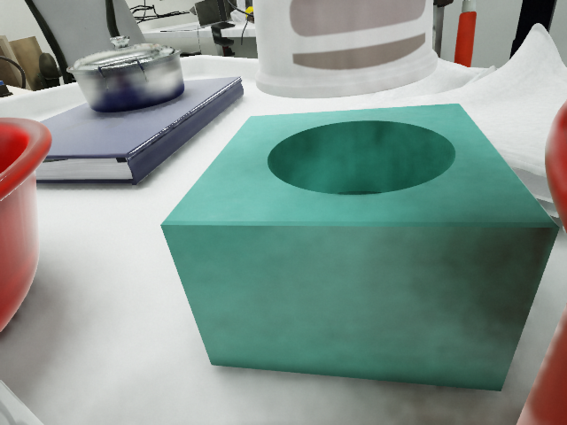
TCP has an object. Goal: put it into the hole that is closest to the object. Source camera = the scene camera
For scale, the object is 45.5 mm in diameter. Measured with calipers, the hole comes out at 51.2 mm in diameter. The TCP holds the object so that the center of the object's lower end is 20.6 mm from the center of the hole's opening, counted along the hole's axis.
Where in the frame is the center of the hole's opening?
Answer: [356, 150]
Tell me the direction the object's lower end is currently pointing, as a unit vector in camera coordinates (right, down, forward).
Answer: [0.13, 0.84, 0.53]
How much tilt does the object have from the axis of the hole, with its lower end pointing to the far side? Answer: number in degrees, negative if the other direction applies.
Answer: +1
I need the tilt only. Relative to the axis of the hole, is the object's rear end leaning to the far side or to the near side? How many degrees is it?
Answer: 1° to the near side
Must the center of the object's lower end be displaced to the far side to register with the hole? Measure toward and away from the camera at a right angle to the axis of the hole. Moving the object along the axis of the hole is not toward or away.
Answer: No
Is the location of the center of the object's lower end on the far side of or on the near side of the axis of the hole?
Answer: Far side
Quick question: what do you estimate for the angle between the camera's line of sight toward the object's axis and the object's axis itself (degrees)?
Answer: 78
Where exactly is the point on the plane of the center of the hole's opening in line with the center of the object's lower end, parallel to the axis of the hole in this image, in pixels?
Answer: [344, 147]
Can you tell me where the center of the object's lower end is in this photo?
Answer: [342, 73]
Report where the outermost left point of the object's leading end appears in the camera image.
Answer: [258, 82]
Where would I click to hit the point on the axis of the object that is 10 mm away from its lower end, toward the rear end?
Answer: [340, 31]
